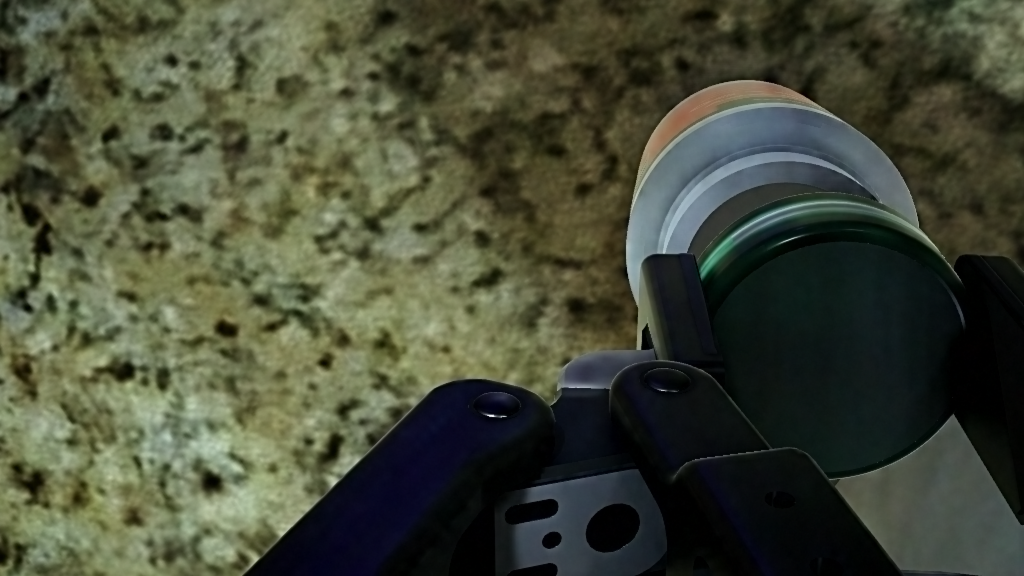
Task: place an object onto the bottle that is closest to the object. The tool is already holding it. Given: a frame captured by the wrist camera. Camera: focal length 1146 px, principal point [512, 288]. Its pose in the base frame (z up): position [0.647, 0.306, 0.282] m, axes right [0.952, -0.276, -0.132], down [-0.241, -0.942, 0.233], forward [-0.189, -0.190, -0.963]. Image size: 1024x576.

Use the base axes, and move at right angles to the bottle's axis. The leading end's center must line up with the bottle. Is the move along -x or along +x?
-x
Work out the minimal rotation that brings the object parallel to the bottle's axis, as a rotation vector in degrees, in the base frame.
[-11, -2, 0]
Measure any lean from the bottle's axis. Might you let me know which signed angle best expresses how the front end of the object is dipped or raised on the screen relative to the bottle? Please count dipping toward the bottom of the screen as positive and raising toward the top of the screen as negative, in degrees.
-10°
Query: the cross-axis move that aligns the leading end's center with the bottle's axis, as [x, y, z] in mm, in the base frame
[-2.5, 3.8, 0.0]
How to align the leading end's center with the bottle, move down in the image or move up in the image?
up
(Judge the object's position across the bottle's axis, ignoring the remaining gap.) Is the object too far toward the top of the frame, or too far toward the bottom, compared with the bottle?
Too far toward the bottom
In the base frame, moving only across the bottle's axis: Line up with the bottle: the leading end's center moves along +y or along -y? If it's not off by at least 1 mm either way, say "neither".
+y
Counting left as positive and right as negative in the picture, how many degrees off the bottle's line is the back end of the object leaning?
-4°
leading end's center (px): [812, 318]
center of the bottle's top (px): [782, 280]
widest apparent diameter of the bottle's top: 247 px
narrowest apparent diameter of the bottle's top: 230 px
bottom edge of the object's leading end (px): [800, 435]
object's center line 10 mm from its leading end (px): [826, 349]
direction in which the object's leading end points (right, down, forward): [0.05, -0.40, 0.92]
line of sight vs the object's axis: 27°
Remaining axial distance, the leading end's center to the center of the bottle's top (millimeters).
Hard to tell from nearly end-on: roughly 0 to 18 mm. A side view would help.
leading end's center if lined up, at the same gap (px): [789, 298]
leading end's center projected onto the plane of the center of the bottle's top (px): [804, 299]
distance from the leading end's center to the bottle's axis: 4.6 mm
